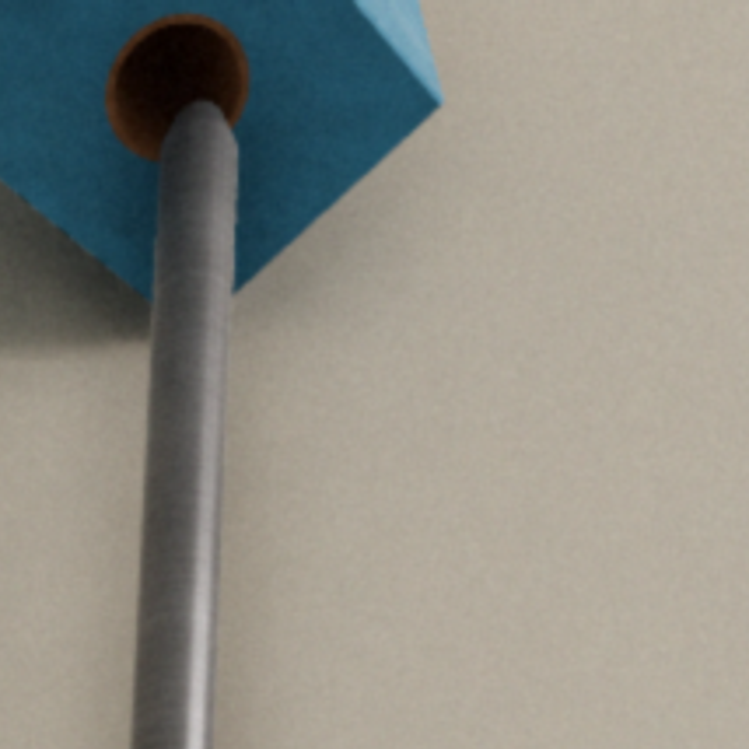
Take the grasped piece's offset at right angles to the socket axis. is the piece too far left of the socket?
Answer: no
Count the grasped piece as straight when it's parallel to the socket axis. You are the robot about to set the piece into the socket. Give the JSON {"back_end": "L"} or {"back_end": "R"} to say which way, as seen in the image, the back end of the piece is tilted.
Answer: {"back_end": "L"}
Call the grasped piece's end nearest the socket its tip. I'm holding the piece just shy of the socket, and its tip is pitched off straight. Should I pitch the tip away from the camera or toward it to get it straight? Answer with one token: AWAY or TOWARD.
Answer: AWAY
